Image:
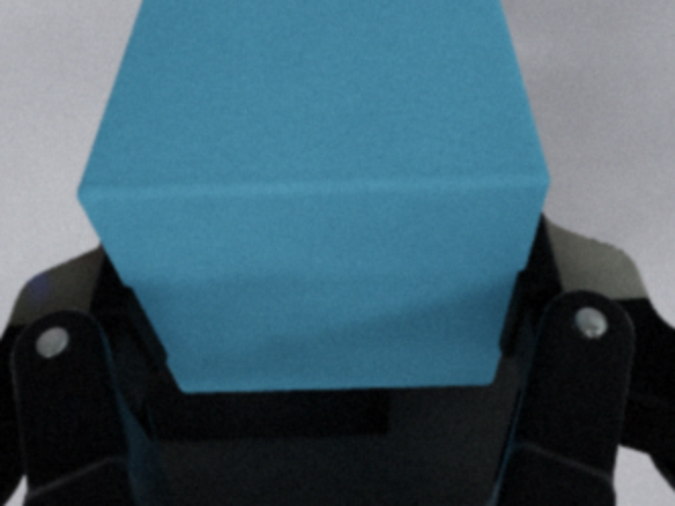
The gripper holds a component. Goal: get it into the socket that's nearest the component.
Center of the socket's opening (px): (254, 308)
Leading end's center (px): (336, 259)
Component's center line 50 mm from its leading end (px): (320, 87)
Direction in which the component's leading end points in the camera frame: [0.04, 0.66, 0.75]
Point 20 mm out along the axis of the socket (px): (243, 261)
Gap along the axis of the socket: 21.6 mm
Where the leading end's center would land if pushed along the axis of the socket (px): (340, 310)
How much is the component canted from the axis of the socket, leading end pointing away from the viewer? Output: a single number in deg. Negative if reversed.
+1
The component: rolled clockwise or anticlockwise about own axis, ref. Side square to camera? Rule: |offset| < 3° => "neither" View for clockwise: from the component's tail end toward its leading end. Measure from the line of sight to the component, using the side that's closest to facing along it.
Clockwise
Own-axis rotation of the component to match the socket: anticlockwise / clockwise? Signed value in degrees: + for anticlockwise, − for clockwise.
+1
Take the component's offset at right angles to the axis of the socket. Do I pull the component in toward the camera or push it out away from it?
Push it out away from the camera, 5.0 mm.
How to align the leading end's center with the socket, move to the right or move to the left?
Left
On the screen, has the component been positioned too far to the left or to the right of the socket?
It has been positioned too far to the right.
